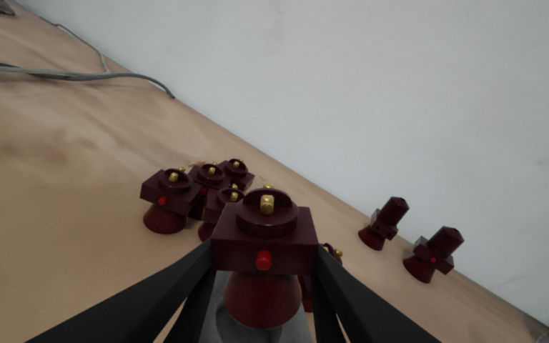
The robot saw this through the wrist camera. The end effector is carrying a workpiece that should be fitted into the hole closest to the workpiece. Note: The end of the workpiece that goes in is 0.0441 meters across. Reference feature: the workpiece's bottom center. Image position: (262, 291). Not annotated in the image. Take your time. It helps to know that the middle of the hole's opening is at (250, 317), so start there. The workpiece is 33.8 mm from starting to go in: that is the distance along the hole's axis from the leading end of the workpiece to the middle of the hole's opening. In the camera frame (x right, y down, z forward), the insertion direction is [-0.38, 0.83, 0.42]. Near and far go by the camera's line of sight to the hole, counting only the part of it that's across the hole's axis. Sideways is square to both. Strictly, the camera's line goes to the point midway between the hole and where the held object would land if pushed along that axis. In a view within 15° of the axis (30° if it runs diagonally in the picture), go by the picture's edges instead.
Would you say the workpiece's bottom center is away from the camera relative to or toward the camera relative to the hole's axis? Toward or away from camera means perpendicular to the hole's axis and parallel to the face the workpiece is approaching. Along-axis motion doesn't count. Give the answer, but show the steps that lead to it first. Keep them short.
Bottom at (262, 291), hole at (250, 317)
Gap along the axis ≈ 33.8 mm
Pushed straight in, it lands at (243, 323)
Its miss has a component of 9.2 px toward the camera
Scale that way ≈ 1.53 px/mm
Offset = 9.2 / 1.53 = 6.0 mm
Answer: toward
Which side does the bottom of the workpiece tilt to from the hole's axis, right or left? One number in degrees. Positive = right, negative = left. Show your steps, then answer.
Bottom at (262, 291)
50 mm back along its center line: (266, 214)
If it were straight, that would be at (300, 227)
The difference has a component of 35.5 px left
At about 2.08 px/mm, that's 35.5 / 2.08 = 17.1 mm
Its back end leans asin(17.1 / 50) = 20° that way, so its bottom points right
Answer: +20
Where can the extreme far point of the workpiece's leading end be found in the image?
(277, 265)
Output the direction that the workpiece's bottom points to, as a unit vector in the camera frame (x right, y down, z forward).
[-0.06, 0.94, 0.35]
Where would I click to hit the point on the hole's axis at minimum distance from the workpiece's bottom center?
(269, 285)
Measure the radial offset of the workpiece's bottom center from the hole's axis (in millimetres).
6.2 mm
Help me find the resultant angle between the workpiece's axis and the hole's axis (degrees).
20°
